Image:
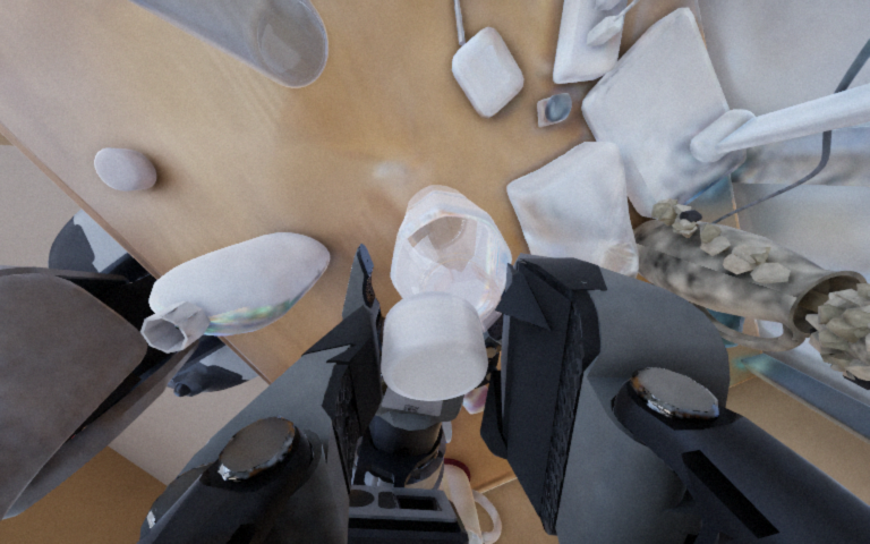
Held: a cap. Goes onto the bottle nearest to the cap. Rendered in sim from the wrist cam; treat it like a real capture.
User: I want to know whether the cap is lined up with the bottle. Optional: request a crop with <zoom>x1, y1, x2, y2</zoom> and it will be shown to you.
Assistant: <zoom>330, 200, 540, 410</zoom>
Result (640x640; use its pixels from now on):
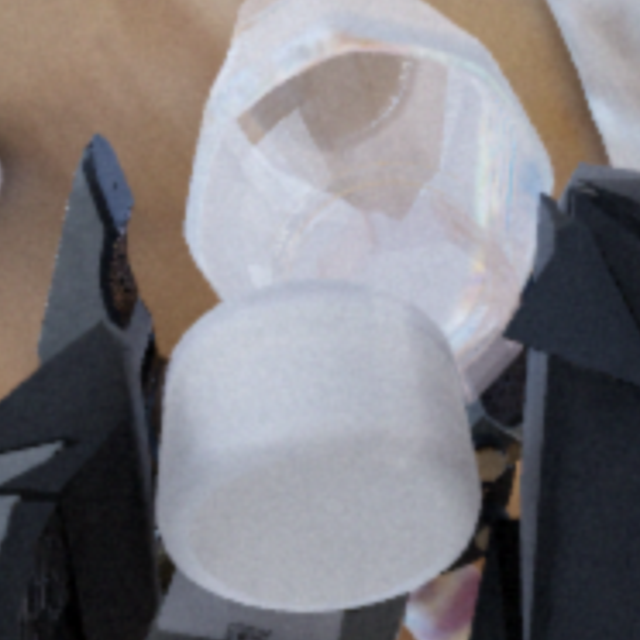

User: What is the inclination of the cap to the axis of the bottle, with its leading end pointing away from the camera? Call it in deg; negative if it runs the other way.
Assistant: -17

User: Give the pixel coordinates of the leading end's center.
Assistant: (311, 384)

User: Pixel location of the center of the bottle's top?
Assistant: (424, 327)

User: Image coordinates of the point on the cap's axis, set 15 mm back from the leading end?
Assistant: (319, 511)

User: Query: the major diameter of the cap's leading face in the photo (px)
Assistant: 289 px

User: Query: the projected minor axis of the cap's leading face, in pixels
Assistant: 195 px

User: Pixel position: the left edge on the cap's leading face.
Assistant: (171, 406)

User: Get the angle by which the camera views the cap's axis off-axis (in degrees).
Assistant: 48°

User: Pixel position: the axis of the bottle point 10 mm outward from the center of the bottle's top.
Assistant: (439, 371)

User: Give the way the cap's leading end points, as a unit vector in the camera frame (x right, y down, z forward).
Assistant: [-0.05, -0.61, 0.79]

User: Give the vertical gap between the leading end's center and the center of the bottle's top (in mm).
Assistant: 11 mm

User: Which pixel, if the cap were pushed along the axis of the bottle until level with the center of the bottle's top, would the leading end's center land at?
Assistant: (308, 335)

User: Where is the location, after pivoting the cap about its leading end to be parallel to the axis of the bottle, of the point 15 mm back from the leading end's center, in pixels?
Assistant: (317, 475)
